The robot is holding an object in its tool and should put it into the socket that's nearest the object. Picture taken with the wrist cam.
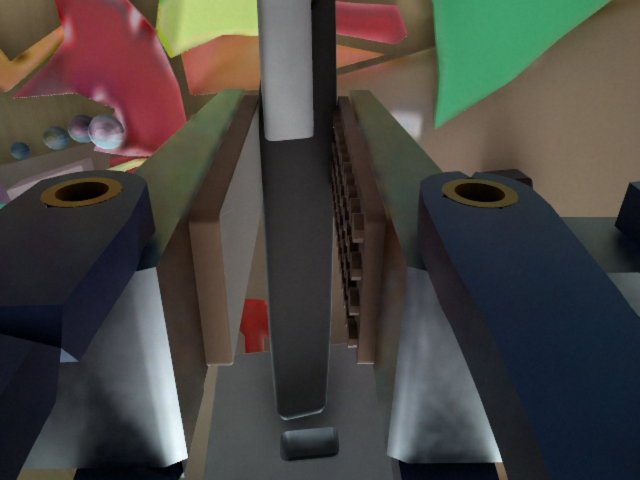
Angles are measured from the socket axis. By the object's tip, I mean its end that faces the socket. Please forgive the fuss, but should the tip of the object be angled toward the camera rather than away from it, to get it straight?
Yes
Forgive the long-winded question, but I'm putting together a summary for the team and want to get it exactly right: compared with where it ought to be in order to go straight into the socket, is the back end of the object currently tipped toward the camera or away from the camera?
Toward
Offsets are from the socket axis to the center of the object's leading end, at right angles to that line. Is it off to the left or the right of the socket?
left
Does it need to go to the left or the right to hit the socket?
right
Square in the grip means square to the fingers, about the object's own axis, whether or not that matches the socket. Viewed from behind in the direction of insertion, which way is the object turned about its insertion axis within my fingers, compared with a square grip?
Anticlockwise
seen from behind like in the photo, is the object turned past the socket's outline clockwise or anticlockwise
anticlockwise
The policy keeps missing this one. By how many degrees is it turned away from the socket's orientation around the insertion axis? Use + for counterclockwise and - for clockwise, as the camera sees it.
10.5°
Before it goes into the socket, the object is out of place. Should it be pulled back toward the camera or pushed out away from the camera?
Pulled back
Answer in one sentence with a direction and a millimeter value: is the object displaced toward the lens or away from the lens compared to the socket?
It is displaced 10.5 mm away from the lens.
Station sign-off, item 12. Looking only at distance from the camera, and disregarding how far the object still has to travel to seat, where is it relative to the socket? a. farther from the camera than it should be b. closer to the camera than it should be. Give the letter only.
a
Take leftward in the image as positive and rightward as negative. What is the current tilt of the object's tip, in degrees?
5.4°
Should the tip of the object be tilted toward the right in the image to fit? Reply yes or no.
yes
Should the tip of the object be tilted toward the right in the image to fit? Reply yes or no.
yes
